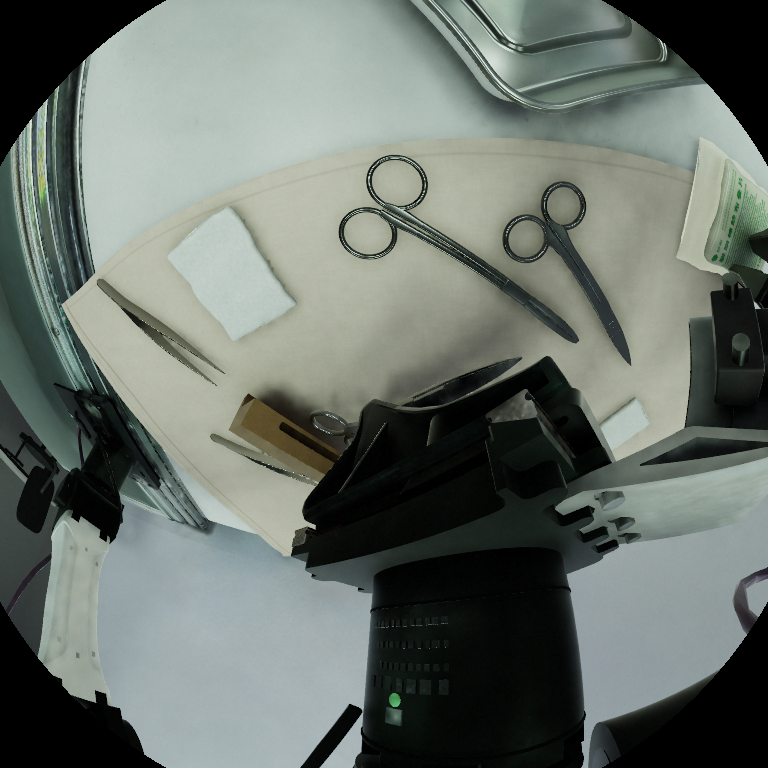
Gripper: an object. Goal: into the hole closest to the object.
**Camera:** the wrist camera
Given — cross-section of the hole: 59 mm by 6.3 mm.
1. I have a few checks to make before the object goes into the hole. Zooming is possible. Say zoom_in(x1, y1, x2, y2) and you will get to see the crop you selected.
zoom_in(180, 210, 550, 580)
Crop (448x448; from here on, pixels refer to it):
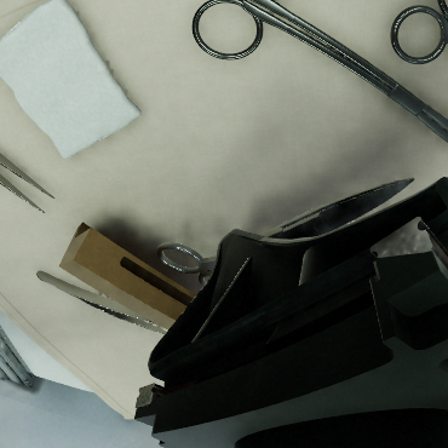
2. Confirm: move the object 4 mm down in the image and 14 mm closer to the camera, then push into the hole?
No. Tilt the object's tail end 8° down in the image, pivoting on its leading end. Then make that move, and slide it straight in.
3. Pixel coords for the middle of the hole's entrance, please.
x=163, y=286
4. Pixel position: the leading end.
x=188, y=276
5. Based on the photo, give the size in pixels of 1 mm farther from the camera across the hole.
1.5
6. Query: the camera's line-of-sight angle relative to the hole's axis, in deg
28
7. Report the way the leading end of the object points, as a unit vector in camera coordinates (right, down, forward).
[-0.64, 0.35, 0.68]
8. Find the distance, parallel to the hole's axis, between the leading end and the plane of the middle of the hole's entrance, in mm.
6 mm
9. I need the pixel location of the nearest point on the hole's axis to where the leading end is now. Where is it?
x=168, y=285
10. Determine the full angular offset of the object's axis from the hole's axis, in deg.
8
